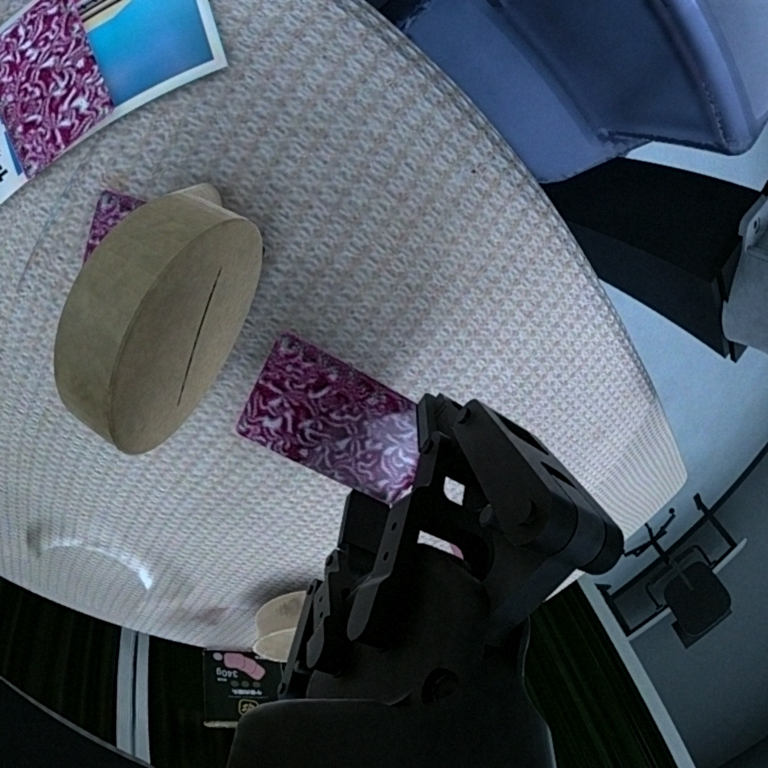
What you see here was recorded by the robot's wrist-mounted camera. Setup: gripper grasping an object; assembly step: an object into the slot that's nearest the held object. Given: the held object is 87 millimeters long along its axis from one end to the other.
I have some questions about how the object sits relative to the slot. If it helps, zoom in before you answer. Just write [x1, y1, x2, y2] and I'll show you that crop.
[100, 90, 450, 440]
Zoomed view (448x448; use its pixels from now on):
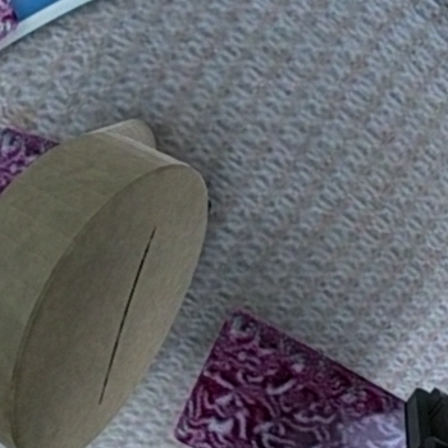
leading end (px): [198, 376]
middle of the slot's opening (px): [122, 322]
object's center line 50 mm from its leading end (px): [327, 444]
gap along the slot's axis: 20.2 mm
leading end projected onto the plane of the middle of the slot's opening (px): [149, 348]
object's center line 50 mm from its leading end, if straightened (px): [329, 446]
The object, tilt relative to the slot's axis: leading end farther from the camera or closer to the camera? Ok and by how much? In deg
closer, 6°
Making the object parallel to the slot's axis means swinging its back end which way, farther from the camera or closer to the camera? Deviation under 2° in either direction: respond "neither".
closer
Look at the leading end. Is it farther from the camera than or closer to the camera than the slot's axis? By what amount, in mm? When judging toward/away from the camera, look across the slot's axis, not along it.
farther, 34.0 mm
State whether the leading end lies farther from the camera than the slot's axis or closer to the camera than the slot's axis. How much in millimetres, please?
farther, 34.0 mm
